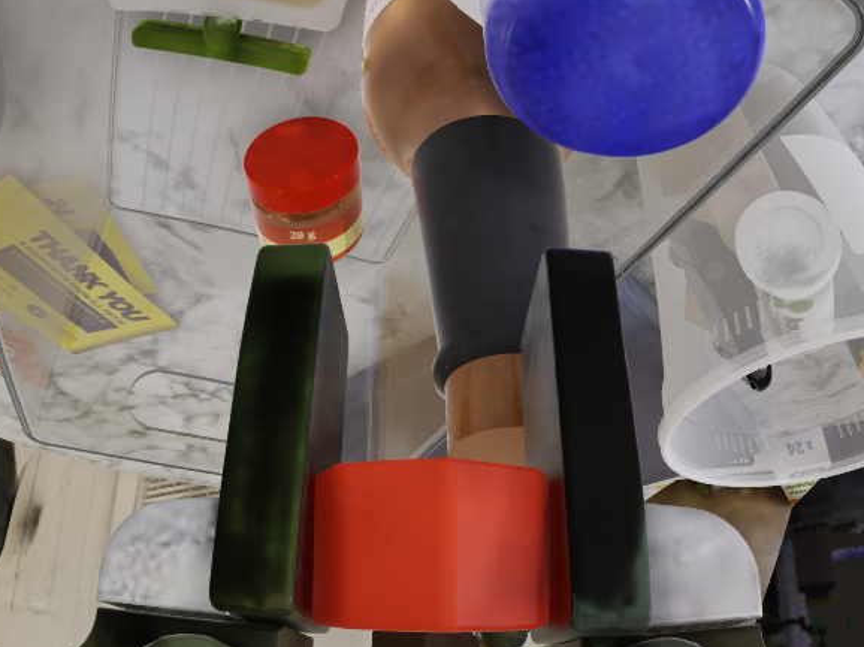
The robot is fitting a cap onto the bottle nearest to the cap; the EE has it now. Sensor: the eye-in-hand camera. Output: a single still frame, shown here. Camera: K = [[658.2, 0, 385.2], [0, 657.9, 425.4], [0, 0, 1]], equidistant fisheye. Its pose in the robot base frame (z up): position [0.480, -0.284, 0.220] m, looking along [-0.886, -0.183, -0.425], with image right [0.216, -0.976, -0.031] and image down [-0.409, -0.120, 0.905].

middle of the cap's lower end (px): [431, 484]
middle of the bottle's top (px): [515, 455]
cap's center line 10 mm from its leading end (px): [429, 586]
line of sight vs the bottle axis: 68°
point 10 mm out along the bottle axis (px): [517, 519]
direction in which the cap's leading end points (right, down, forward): [0.02, -0.96, 0.27]
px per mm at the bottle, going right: 6.7
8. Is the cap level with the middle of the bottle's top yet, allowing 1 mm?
no
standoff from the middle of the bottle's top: 15.2 mm
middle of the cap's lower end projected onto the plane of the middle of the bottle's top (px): [431, 352]
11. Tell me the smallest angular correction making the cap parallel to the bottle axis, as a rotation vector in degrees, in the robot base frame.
[-2, 9, 0]
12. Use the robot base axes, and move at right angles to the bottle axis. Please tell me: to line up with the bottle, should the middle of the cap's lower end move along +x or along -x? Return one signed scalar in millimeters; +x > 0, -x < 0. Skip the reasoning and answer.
-24.5
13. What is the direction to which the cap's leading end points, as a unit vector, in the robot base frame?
[0.16, 0.04, -0.99]
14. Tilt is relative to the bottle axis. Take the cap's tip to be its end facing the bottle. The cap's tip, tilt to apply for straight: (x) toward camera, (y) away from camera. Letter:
y
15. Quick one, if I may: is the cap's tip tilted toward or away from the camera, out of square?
Toward
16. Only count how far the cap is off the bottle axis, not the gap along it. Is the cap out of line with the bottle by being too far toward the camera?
Yes
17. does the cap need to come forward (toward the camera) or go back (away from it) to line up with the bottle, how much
back, 30.0 mm
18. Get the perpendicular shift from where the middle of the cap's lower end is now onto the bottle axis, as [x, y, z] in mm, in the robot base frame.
[-24.5, -20.0, 0.0]
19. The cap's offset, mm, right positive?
-10.0 mm
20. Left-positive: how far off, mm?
10.0 mm
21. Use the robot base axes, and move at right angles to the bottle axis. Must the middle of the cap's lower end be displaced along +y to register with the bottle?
no
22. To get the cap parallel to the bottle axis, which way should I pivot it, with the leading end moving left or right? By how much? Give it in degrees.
left, 1°
